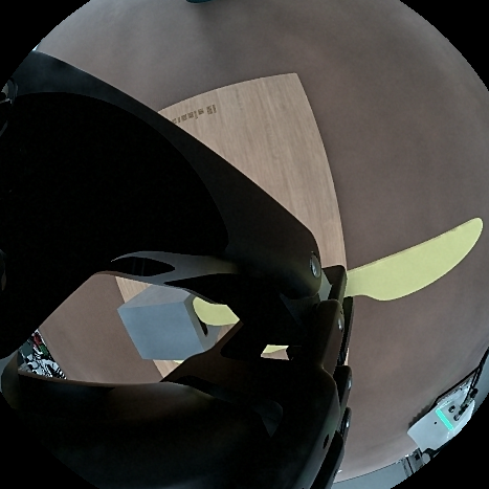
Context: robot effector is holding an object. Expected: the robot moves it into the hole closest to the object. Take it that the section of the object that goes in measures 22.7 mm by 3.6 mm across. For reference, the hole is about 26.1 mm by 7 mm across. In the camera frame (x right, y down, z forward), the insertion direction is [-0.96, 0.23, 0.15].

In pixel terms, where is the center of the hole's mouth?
(200, 318)

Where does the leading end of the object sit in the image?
(196, 311)

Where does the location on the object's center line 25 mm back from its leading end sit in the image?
(228, 307)

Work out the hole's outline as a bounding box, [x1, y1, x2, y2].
[192, 299, 208, 336]

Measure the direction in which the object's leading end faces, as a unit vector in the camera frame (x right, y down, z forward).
[-0.87, 0.29, 0.40]

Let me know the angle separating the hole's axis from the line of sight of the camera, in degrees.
64.4

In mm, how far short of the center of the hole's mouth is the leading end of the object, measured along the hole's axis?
2 mm

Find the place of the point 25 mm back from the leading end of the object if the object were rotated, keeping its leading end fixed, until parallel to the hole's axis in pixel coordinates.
(233, 306)

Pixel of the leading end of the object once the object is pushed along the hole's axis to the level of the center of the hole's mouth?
(194, 312)

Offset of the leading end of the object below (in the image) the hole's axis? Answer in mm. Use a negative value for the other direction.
-5

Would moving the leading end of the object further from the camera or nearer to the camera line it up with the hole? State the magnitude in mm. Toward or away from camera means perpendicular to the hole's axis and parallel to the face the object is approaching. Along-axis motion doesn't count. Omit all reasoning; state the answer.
8 mm further

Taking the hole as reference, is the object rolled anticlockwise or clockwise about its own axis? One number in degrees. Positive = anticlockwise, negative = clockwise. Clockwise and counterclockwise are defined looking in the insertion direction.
1.0

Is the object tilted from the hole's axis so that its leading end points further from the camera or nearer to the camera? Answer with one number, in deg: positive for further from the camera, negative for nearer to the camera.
15.6

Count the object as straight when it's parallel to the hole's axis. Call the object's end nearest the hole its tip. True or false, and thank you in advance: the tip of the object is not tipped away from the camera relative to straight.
False

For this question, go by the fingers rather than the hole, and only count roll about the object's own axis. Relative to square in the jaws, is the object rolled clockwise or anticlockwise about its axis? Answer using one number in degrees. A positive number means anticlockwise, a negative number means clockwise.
1.7
